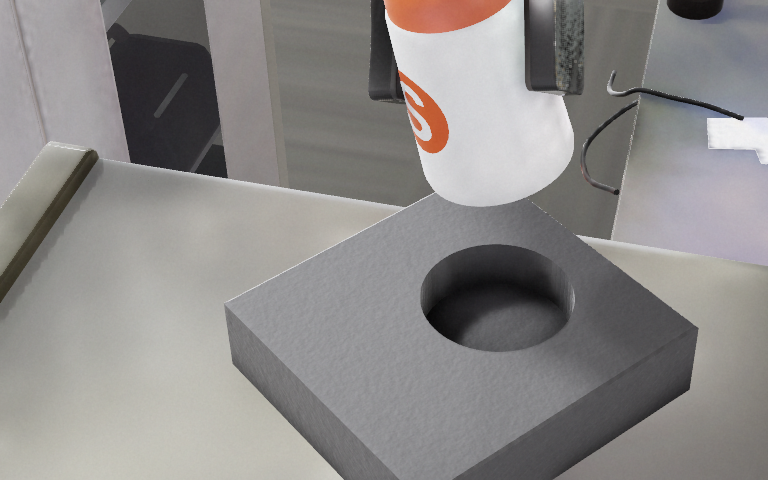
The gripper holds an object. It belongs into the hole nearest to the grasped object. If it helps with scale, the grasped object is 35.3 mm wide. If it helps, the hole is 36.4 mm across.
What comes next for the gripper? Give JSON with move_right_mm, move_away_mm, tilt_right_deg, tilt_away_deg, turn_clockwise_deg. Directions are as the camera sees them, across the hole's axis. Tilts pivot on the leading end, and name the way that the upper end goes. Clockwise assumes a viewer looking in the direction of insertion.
{"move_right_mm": 0.0, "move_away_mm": -15.2, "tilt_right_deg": 14, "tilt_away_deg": -1, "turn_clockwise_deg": 0}
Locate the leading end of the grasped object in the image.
[500, 158]
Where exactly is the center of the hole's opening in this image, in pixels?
[497, 296]
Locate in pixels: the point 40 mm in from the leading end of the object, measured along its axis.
[459, 14]
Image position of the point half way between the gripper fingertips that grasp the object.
[474, 97]
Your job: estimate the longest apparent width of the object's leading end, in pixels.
152 px
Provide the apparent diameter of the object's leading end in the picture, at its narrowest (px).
90 px
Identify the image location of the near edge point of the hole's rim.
[495, 351]
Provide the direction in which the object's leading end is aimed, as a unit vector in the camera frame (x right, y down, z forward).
[0.27, 0.74, 0.62]
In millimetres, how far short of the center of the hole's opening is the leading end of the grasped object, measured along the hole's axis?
29.4 mm
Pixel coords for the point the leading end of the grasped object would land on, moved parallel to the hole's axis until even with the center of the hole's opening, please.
[497, 252]
